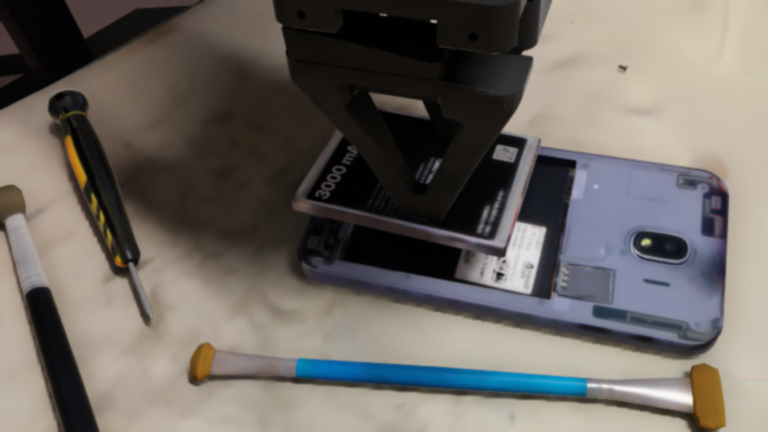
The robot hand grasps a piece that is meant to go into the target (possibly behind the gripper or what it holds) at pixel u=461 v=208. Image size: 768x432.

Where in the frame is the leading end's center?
(420, 177)

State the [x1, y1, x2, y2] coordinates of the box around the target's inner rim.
[337, 131, 578, 301]

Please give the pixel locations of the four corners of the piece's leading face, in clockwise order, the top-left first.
(352, 111), (540, 147), (504, 259), (292, 210)

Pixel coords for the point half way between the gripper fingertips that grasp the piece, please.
(439, 174)

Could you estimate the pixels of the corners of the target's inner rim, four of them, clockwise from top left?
(385, 131), (578, 159), (551, 301), (337, 260)

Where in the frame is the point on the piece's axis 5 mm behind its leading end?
(420, 167)

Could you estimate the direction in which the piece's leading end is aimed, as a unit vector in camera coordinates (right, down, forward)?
[0.02, 0.71, 0.70]

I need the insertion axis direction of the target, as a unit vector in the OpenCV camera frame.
[0.10, 0.60, 0.80]

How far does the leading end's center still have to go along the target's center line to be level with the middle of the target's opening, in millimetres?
11.9 mm

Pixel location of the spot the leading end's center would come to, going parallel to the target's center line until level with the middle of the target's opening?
(422, 196)

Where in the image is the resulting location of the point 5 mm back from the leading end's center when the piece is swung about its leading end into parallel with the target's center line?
(419, 169)

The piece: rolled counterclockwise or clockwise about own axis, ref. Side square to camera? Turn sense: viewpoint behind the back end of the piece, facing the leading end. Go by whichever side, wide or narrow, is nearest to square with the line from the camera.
Clockwise

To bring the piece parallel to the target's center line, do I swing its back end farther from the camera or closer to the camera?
Closer

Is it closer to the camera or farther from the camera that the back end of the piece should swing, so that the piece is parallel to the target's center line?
Closer

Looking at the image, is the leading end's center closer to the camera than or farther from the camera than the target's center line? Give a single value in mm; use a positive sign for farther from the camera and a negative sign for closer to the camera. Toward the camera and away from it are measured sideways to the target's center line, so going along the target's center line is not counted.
7.1

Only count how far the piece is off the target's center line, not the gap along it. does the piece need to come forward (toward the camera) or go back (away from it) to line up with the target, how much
forward, 7.1 mm

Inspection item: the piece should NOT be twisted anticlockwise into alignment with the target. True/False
False

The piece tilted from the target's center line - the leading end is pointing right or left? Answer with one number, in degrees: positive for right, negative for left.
-4

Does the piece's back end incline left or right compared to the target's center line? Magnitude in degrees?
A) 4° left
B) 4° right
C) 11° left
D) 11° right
B
